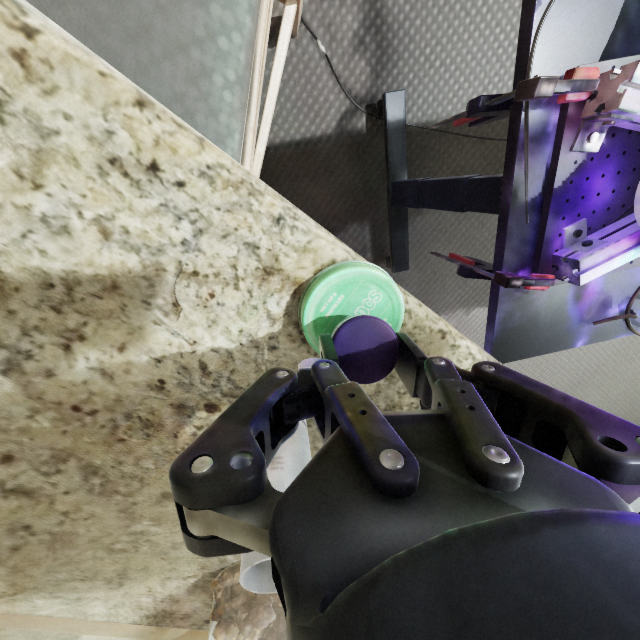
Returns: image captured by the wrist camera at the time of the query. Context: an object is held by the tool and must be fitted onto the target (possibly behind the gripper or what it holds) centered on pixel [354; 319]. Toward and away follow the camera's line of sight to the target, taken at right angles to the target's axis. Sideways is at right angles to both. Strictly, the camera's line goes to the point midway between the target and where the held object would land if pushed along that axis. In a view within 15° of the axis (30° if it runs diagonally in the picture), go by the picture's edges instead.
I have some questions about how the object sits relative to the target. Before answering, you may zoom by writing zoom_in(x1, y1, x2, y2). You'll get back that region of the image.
zoom_in(270, 200, 500, 430)
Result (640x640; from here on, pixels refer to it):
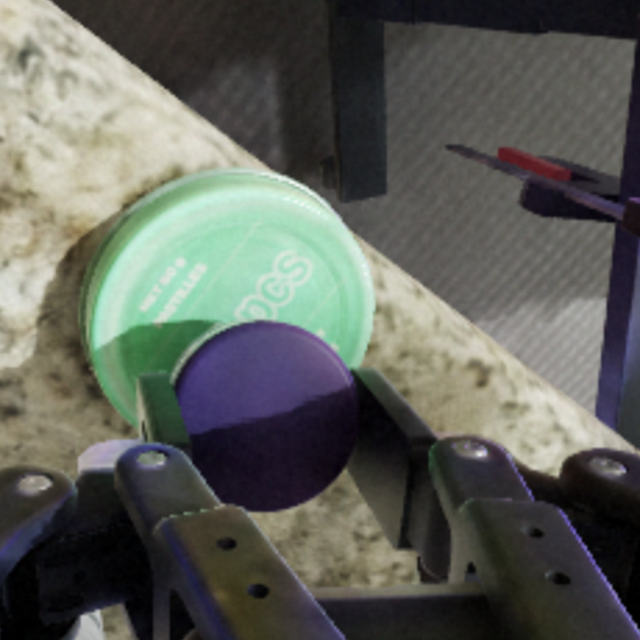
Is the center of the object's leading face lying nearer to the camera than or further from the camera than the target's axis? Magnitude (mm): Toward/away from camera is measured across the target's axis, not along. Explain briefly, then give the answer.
Leading end at (252, 408), target at (235, 331)
Gap along the axis ≈ 18.0 mm
Pushed straight on, it lands at (232, 370)
Its miss has a component of 32.2 px further from the camera
Scale that way ≈ 3.6 px/mm
Offset = 32.2 / 3.6 = 8.9 mm
So: further, 8.9 mm
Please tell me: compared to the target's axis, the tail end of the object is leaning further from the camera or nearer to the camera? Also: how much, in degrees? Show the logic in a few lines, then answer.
If it were straight, the object would be seen about 35° from end-on
It's seen about 14° from end-on
Its tail end leans 35 - 14 = 21° nearer to the camera, so its leading end points further from the camera
So: nearer, 21°
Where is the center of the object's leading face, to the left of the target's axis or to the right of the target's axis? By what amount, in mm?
left, 5.4 mm
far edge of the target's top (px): (294, 434)
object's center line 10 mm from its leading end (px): (262, 415)
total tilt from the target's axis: 22°
